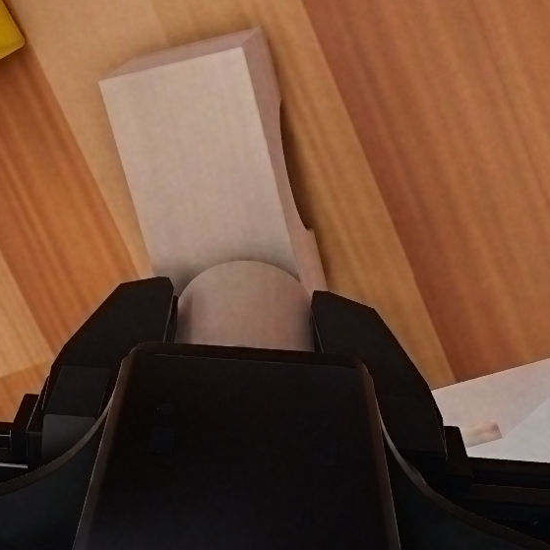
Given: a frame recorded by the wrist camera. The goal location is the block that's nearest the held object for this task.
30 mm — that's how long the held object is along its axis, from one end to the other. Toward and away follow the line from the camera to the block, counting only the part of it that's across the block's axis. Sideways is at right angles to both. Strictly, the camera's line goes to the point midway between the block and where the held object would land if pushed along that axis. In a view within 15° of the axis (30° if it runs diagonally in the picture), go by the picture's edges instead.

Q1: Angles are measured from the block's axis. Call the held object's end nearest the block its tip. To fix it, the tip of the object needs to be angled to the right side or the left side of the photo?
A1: It needs to be angled to the right side.
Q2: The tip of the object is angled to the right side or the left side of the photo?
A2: It is angled to the left side.
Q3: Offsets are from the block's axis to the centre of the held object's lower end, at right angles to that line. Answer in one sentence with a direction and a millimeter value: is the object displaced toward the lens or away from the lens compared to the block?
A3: It is displaced 15.9 mm away from the lens.
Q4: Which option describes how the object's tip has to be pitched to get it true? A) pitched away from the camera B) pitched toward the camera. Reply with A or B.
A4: A
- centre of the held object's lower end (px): (245, 323)
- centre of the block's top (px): (209, 215)
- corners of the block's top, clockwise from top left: (96, 79), (243, 44), (318, 346), (179, 367)
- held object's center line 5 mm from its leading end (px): (244, 337)
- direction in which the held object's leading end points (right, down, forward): [0.07, -0.40, 0.92]
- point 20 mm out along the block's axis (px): (187, 251)
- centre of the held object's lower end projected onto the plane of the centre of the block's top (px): (248, 316)
